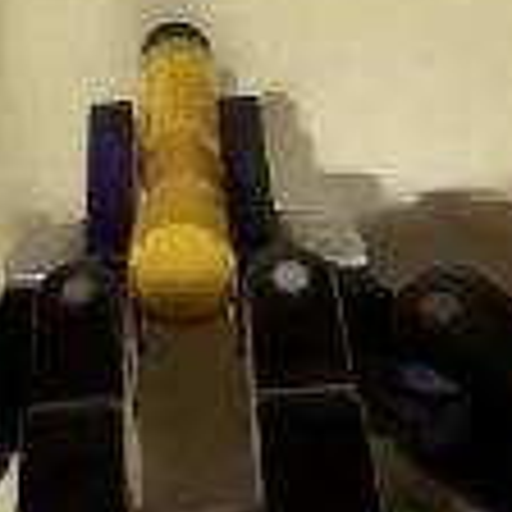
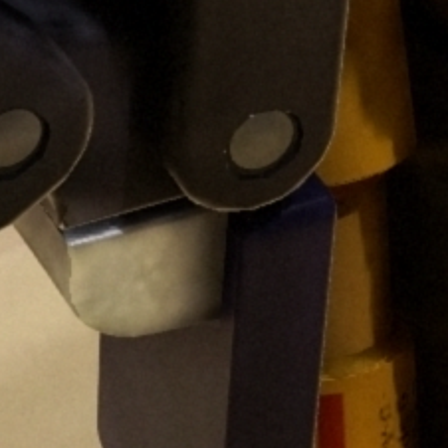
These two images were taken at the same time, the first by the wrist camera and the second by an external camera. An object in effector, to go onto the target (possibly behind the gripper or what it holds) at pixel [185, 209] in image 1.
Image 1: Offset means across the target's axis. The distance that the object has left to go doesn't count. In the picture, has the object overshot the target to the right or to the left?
It has overshot to the left.
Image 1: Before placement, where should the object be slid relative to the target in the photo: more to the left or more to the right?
It should be slid more to the right.
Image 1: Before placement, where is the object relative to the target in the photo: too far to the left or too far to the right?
It's too far to the left.
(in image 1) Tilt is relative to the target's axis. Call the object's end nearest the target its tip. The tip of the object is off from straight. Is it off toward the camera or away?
away
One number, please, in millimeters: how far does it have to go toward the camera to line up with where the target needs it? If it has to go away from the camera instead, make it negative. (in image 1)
+3.1 mm
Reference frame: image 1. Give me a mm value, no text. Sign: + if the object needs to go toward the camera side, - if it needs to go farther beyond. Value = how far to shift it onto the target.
3.1
